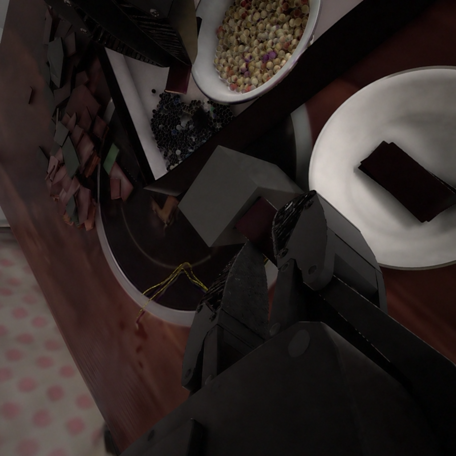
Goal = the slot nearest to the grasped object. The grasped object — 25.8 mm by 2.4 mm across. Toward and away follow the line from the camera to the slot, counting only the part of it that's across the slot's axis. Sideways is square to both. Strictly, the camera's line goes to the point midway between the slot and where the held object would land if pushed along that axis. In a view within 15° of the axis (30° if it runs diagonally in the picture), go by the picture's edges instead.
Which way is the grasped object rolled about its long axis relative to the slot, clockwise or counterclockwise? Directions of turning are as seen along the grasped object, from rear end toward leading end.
clockwise

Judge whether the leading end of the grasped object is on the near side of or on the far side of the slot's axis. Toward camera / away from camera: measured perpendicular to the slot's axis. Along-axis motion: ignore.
near side

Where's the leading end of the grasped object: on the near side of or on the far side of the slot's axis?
near side

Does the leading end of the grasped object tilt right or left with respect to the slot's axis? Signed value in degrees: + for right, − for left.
-3.9

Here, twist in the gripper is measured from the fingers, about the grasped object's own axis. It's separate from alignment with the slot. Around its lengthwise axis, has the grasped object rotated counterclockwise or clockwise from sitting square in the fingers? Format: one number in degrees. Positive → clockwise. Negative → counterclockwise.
10.5

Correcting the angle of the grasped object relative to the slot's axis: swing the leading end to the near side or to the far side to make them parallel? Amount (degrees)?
far side, 18.2°

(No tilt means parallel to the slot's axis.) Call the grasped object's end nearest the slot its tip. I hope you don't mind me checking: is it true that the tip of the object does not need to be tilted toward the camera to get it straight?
Yes

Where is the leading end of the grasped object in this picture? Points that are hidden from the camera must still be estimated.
[248, 210]

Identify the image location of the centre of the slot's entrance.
[247, 213]

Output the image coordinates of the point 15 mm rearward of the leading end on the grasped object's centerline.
[265, 227]

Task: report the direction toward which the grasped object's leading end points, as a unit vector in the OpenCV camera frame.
[-0.71, -0.70, 0.10]

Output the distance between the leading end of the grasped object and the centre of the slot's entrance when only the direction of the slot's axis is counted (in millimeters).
1.7 mm

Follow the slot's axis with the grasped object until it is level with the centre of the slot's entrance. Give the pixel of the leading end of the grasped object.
[246, 208]
